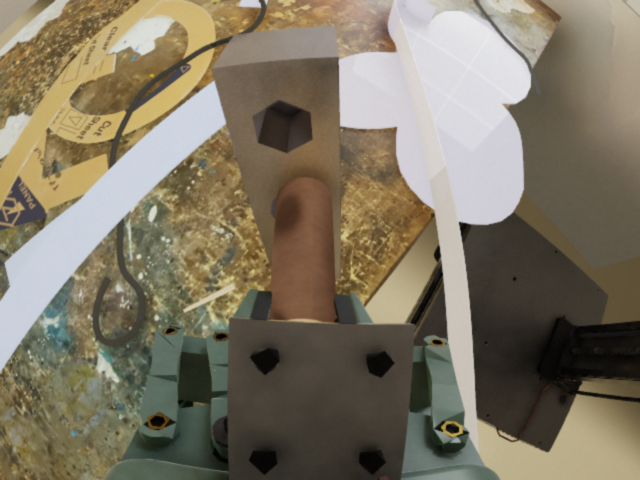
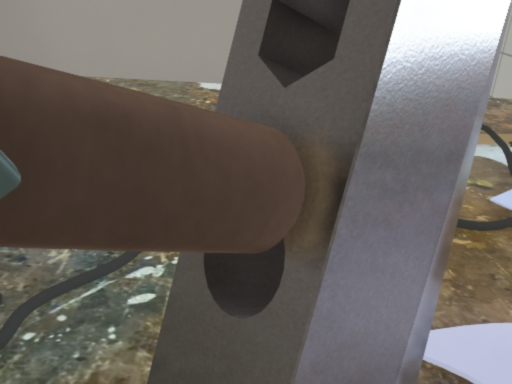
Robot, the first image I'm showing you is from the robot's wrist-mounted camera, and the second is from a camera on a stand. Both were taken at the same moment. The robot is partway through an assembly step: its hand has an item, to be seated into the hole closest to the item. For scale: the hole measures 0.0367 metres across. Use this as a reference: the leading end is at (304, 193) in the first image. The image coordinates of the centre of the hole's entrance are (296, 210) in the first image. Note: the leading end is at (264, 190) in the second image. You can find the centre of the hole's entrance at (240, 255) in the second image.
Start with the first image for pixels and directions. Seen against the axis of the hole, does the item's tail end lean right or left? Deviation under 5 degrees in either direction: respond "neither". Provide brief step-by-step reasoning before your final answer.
Leading end at (304, 193)
50 mm back along its center line: (303, 260)
If it were straight, that would be at (301, 259)
The difference has a component of 1.8 px right
At about 1.81 px/mm, that's 1.8 / 1.81 = 1.0 mm
Its tail end leans asin(1.0 / 50) = 1° that way, so its leading end points left
Answer: neither
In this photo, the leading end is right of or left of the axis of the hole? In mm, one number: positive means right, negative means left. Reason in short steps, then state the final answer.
Leading end at (304, 193), hole at (296, 210)
Gap along the axis ≈ 5.0 mm
Pushed straight in, it lands at (304, 188)
Its miss has a component of 7.5 px right
Scale that way ≈ 1.48 px/mm
Offset = 7.5 / 1.48 = 5.1 mm
Answer: 5.1
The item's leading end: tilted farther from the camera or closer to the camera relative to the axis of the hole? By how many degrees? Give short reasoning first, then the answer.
If it were straight, the item would be seen about 46° from end-on
It's seen about 47° from end-on
Its tail end leans 47 - 46 = 1° farther from the camera, so its leading end points closer to the camera
Answer: 1 degree closer
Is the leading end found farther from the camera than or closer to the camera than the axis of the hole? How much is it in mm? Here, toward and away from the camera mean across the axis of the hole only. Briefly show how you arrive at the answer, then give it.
The first image: leading end at (304, 193), hole at (296, 210)
The second image: leading end at (264, 190), hole at (240, 255)
Let g be the gap along the axis, d the offset away from the first image's camera, and s the offset to the right in the first image
s ≈ 5.1 mm
In the first image it looks -11.1 mm out along the axis: 0.75 g + 0.66 d - 0.01 s = -11.1
In the second image it looks -18.2 mm across the axis (down is positive): 0.91 d + 0.42 s = -18.2
Solving: g = 4.9 mm, d = -22.4 mm
Answer: 22.4 mm closer
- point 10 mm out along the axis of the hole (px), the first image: (295, 221)
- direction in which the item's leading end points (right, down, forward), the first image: [-0.01, -0.82, 0.57]
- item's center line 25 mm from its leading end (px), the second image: (191, 180)
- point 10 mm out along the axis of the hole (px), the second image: (214, 253)
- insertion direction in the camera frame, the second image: [0.73, 0.13, 0.67]
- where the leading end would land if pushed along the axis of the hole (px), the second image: (276, 192)
